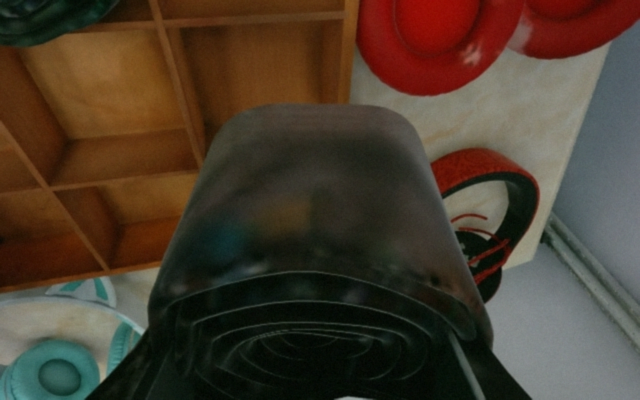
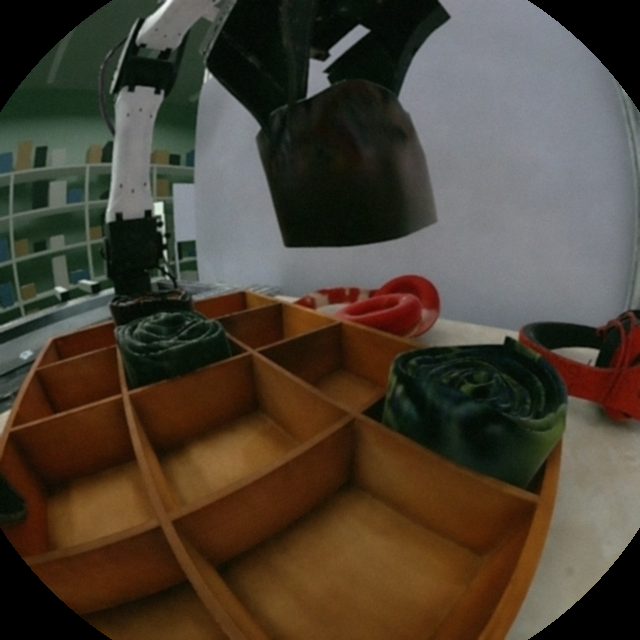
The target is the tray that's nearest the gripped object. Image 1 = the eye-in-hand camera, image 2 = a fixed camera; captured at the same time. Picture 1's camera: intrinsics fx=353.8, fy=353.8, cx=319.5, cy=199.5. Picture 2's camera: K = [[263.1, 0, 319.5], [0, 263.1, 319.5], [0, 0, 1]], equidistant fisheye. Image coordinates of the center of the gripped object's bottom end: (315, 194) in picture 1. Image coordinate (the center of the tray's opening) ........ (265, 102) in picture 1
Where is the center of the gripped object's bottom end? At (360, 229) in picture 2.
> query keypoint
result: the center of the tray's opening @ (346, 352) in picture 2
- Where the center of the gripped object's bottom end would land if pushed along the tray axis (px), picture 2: (356, 347)
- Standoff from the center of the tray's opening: 74 mm
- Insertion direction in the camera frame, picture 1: [-0.23, -0.71, 0.67]
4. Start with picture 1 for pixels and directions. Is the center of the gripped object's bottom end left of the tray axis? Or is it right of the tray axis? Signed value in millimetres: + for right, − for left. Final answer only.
11
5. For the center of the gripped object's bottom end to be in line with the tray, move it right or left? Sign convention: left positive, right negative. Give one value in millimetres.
11
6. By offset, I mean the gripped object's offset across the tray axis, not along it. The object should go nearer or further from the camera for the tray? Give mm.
Nearer, 2 mm.
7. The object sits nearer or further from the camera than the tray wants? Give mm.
Further, 2 mm.
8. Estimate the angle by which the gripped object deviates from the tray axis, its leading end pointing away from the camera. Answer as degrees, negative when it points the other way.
5
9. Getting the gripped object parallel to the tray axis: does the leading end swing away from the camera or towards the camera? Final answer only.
Towards
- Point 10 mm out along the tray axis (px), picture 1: (268, 112)
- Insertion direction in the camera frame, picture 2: [0.01, 0.94, 0.33]
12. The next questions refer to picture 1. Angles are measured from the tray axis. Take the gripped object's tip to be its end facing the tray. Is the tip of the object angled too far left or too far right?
Too far right
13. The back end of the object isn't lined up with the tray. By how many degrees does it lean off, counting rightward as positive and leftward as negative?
-12°
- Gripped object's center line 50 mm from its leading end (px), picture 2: (344, 146)
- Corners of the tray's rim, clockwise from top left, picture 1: (165, 28), (344, 18), (334, 152), (203, 168)
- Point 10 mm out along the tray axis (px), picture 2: (346, 338)
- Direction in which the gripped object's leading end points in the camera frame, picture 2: [0.20, 0.88, 0.44]
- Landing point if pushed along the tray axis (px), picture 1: (285, 99)
